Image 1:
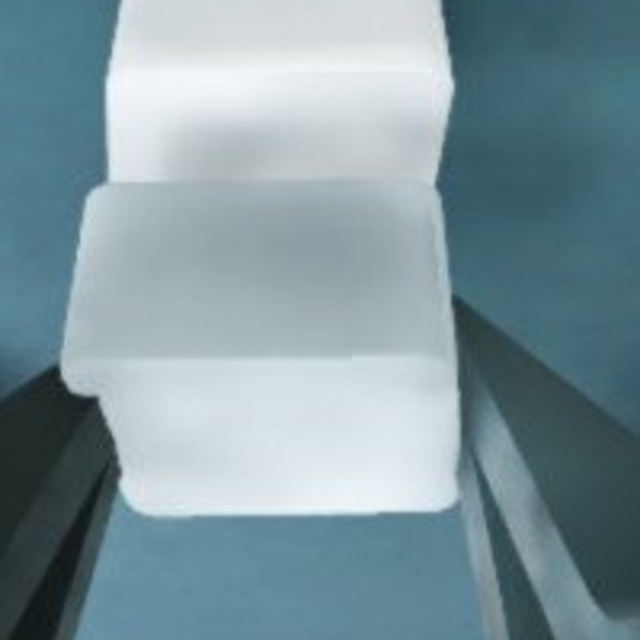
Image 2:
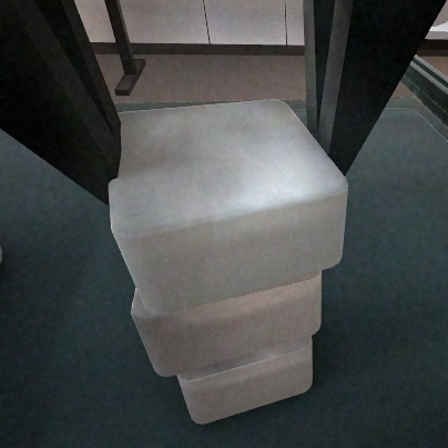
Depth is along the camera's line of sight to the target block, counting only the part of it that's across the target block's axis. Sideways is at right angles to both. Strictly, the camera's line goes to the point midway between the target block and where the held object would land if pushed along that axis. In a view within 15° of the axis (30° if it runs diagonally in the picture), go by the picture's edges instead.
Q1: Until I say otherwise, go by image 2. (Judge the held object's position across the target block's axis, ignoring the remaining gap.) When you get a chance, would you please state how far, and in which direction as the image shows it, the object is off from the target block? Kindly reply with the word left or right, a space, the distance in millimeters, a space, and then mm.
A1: right 1.7 mm
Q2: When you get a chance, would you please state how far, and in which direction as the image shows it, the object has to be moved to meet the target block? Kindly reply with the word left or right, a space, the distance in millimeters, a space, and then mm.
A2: left 1.7 mm
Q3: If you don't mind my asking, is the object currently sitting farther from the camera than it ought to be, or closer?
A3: closer
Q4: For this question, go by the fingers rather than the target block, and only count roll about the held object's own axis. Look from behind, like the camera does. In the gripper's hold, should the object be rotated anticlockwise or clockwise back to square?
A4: It should be rotated clockwise by 6 degrees.
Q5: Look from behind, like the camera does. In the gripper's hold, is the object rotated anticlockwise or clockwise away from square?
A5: It's rotated anticlockwise by 6 degrees.
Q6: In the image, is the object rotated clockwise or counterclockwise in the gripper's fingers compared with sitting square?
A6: counterclockwise
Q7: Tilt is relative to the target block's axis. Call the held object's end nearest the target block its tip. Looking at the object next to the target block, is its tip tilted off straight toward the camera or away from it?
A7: Its tip is tilted off away from the camera.
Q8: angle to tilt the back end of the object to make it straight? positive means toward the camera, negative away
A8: -6°
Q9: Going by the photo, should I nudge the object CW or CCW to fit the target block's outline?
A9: Nudge it 6° CW.
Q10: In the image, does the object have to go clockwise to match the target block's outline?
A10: Yes.
